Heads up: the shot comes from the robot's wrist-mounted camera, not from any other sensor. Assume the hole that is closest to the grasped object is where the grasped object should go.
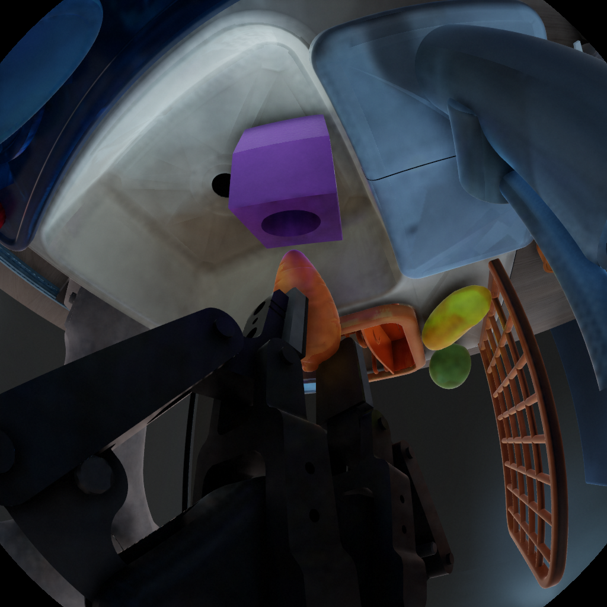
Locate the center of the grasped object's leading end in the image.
[293, 251]

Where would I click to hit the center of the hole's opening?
[291, 224]

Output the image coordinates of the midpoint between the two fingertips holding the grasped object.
[312, 339]

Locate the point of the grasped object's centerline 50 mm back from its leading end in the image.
[309, 351]

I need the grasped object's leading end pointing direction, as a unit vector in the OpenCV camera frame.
[-0.15, -0.95, 0.27]

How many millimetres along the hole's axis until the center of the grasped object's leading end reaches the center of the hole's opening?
6.4 mm

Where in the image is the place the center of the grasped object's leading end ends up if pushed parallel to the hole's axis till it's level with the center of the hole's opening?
[293, 239]

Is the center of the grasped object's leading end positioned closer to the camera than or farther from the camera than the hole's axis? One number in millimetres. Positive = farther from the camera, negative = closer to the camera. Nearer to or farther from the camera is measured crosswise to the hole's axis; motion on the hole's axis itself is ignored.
17.6

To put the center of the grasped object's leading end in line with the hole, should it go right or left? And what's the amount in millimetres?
Left, 0.6 mm

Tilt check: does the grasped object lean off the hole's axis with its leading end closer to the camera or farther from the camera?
Farther

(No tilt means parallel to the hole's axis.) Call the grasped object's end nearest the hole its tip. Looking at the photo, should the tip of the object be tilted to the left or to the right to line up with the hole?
To the right.
